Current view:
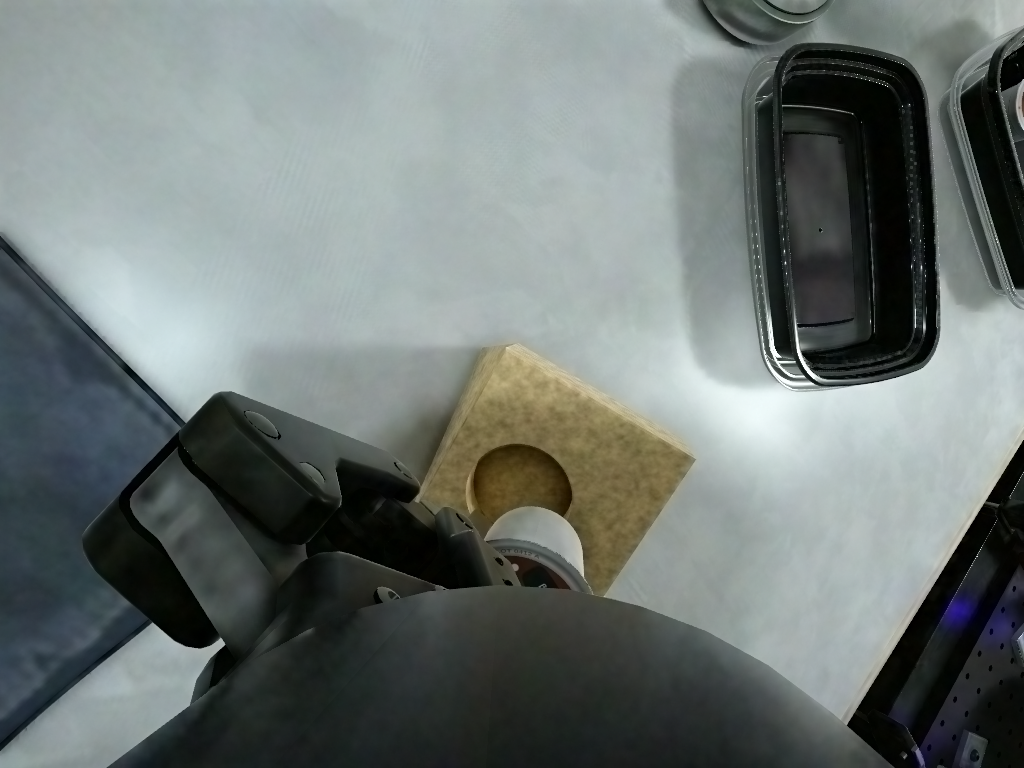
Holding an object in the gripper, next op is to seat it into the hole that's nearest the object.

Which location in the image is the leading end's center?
(533, 551)
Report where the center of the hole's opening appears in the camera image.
(518, 496)
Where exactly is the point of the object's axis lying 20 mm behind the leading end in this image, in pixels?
(526, 578)
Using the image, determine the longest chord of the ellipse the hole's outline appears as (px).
108 px
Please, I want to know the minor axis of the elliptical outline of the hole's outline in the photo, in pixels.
102 px
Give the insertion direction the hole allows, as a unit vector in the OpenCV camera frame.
[0.15, -0.13, 0.98]
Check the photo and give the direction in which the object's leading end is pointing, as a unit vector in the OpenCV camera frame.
[0.17, -0.14, 0.97]
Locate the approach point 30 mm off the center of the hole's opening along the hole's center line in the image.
(506, 524)
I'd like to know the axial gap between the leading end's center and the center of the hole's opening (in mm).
19.1 mm
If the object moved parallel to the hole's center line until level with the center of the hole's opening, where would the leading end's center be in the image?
(539, 531)
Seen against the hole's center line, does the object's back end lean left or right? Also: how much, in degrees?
Left, 1°
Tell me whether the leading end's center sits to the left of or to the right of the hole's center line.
Right
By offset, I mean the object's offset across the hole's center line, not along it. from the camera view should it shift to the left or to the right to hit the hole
to the left
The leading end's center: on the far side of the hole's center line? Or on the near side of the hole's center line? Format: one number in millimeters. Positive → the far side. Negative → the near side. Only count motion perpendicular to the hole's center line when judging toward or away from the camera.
11.4
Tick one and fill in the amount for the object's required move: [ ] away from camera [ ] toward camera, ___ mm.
Toward camera, 11.4 mm
